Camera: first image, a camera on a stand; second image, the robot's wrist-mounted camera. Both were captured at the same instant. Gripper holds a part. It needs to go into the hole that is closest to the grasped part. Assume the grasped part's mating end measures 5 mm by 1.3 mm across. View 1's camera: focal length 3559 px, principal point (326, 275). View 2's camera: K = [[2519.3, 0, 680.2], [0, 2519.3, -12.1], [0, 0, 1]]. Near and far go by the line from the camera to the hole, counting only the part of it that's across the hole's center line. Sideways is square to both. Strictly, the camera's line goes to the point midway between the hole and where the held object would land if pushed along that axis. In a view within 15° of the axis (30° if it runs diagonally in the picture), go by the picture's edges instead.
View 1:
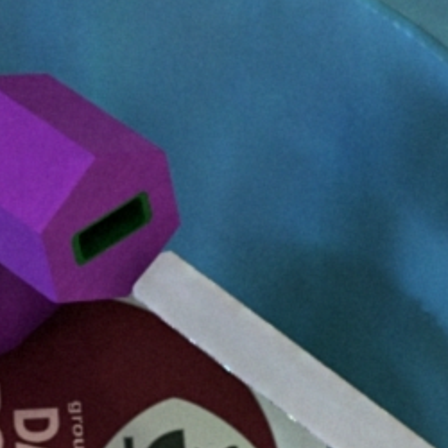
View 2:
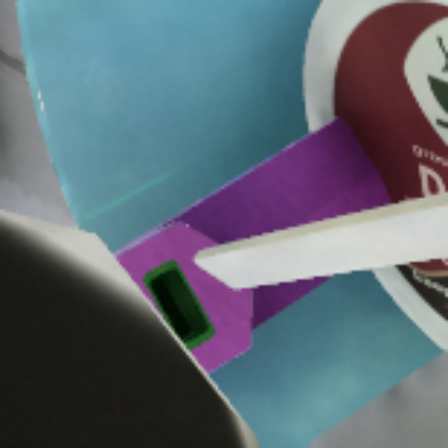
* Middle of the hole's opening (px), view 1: (112, 228)
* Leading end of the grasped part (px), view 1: (150, 272)
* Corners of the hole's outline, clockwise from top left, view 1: (77, 235), (140, 195), (146, 221), (83, 261)
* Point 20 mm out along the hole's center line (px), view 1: (267, 337)
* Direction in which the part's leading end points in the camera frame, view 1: [-0.62, -0.46, 0.63]
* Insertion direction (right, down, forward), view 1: [-0.64, -0.43, 0.63]
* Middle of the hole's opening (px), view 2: (179, 305)
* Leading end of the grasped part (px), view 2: (217, 269)
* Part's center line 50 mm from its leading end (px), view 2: (364, 245)
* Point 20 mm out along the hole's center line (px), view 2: (218, 296)
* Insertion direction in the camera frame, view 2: [-0.34, 0.15, 0.93]
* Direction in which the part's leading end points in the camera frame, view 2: [-0.38, 0.14, 0.92]
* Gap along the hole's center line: 0.26 cm
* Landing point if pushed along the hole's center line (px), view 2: (212, 271)
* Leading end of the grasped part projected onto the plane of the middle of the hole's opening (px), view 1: (131, 259)

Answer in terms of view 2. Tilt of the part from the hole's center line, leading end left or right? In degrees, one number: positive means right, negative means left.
-2

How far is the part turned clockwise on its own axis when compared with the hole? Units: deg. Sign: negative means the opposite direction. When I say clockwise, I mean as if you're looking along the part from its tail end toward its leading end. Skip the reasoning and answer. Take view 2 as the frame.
-27

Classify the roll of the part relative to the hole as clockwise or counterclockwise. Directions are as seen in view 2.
Counterclockwise

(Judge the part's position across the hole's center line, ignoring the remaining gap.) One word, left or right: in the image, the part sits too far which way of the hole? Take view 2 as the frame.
right

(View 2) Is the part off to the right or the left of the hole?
It's off to the right.

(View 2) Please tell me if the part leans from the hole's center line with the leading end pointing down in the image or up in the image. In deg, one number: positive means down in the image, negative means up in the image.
-1

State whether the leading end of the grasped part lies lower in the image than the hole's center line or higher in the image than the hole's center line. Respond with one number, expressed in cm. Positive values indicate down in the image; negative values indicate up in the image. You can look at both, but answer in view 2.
-0.31

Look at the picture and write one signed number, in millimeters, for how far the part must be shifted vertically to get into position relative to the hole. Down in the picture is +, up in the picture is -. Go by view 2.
+3.1 mm
